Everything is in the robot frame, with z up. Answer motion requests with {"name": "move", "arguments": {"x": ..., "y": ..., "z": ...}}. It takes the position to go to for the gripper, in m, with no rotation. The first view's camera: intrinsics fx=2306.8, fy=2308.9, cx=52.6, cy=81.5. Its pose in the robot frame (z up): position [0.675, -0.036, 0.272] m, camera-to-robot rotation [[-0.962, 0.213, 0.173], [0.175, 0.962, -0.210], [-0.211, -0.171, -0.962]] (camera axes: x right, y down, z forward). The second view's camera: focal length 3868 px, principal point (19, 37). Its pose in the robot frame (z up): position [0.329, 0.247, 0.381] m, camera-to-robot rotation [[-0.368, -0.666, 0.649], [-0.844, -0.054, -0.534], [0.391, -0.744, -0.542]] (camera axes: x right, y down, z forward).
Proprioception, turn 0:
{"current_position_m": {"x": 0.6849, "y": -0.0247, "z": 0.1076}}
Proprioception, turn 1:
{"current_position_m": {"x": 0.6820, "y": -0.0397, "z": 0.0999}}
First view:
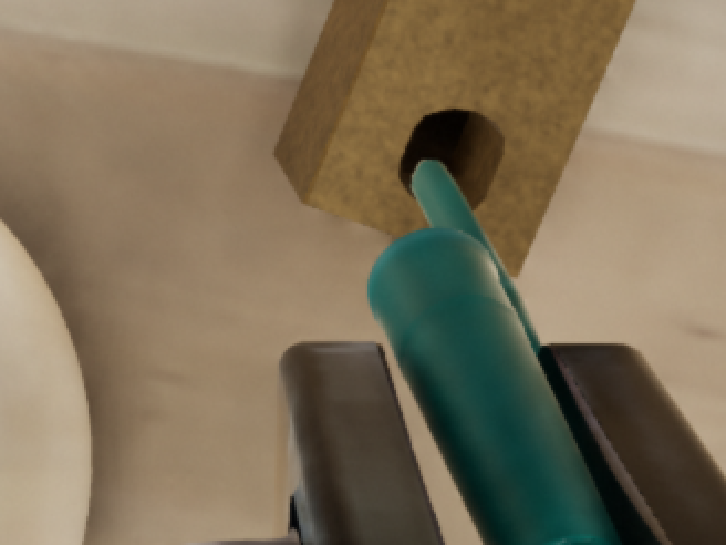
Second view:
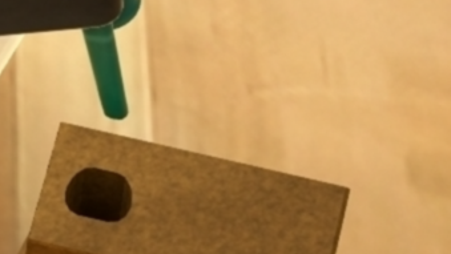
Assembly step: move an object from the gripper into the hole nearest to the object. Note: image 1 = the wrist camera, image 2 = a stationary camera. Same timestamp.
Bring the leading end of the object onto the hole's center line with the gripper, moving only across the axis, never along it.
{"name": "move", "arguments": {"x": 0.6777, "y": -0.0368, "z": 0.0977}}
